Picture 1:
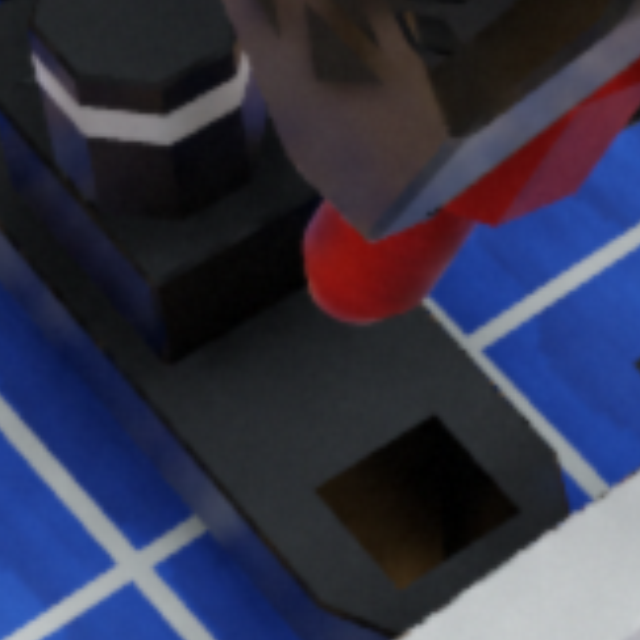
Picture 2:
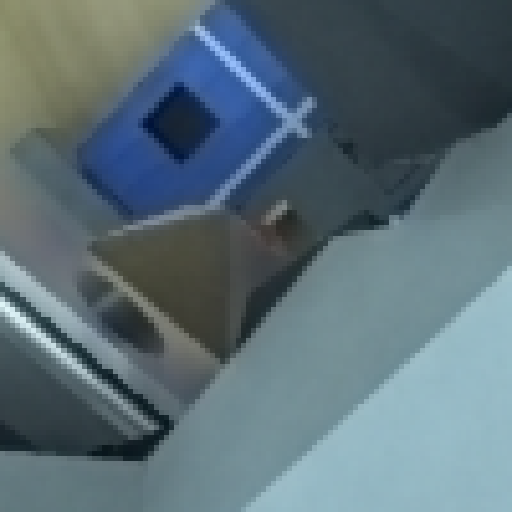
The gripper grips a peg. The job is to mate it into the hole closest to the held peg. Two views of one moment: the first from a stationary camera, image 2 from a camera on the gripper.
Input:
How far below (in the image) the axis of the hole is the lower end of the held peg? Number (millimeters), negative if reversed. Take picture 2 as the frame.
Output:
-2.5
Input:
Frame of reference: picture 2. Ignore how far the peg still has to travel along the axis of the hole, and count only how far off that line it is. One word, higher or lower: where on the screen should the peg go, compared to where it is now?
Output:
lower
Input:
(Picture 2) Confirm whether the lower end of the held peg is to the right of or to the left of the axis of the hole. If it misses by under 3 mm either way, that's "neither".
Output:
neither
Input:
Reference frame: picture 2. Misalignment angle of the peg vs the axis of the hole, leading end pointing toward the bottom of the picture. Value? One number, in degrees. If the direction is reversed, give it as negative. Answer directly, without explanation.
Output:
-21
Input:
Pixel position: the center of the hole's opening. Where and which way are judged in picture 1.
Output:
(417, 500)
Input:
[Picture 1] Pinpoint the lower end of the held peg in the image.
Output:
(349, 288)
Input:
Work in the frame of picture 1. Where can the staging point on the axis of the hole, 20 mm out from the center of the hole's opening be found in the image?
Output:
(403, 298)
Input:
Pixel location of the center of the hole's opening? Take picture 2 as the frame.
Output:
(283, 241)
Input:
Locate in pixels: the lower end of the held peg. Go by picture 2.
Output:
(258, 236)
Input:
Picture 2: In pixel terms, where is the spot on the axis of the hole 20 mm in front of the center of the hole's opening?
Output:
(258, 257)
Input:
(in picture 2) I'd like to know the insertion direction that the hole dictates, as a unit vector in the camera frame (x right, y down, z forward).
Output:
[0.13, 0.06, 0.99]
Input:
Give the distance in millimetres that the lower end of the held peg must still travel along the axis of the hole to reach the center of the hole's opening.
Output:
20.3 mm
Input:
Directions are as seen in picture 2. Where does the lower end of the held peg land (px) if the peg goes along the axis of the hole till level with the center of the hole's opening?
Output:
(283, 222)
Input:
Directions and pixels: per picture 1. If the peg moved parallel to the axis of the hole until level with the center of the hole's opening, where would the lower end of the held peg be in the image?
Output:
(369, 495)
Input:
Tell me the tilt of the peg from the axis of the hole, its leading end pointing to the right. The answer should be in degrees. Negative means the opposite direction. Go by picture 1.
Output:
-21
